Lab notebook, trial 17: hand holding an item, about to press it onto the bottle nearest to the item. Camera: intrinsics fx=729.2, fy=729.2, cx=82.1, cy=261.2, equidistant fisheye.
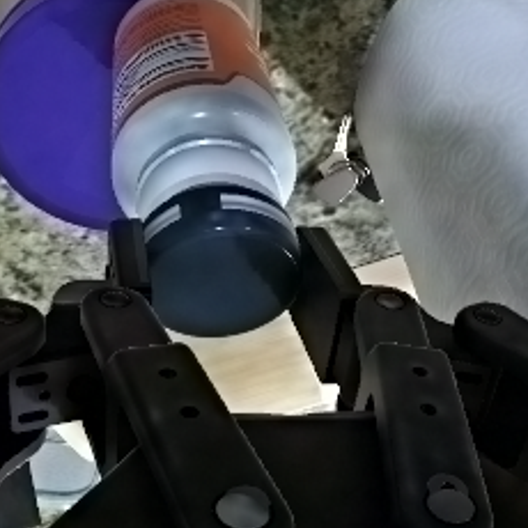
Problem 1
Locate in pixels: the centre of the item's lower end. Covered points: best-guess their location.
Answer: [215, 245]
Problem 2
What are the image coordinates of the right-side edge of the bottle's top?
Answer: [287, 223]
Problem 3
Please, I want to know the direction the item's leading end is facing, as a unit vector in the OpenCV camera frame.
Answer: [0.02, -0.73, 0.68]
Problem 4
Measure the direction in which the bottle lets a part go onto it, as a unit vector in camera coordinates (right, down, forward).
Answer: [0.05, -0.68, 0.74]
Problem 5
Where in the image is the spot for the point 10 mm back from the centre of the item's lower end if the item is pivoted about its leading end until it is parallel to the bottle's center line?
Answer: [219, 274]
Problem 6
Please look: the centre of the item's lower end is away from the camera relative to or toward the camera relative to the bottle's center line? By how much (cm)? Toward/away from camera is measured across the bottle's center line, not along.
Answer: 0.00 cm
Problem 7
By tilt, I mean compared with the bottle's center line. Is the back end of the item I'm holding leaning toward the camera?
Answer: No.
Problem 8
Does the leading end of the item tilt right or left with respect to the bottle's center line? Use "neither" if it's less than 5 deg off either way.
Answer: neither
